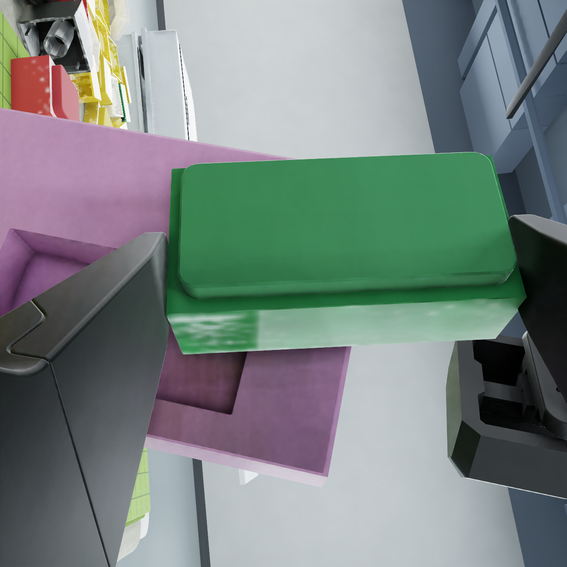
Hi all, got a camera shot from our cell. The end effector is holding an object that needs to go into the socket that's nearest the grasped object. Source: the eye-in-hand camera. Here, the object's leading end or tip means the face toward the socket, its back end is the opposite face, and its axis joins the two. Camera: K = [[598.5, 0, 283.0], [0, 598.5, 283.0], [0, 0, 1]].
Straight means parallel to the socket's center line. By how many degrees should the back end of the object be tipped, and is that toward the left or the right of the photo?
3°, toward the left.

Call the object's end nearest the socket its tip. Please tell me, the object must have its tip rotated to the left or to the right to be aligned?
To the right.

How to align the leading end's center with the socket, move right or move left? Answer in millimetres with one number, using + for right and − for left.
-48.9

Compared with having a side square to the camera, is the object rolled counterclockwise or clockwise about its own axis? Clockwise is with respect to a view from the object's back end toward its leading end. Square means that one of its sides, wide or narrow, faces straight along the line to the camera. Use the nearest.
counterclockwise

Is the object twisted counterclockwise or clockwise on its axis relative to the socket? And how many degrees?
15° counterclockwise

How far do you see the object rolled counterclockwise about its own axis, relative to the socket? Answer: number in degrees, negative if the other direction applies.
15

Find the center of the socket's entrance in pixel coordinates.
[113, 315]

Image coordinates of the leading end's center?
[333, 277]

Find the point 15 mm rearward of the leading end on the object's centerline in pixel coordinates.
[338, 240]

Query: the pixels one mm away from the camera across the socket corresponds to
3.9

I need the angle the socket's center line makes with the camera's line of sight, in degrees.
25

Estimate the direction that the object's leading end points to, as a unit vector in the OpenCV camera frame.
[0.00, 0.47, 0.89]

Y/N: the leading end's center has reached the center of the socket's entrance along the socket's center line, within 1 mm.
no

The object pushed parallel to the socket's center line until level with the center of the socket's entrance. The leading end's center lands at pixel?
[329, 298]

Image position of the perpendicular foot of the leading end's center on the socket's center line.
[96, 295]
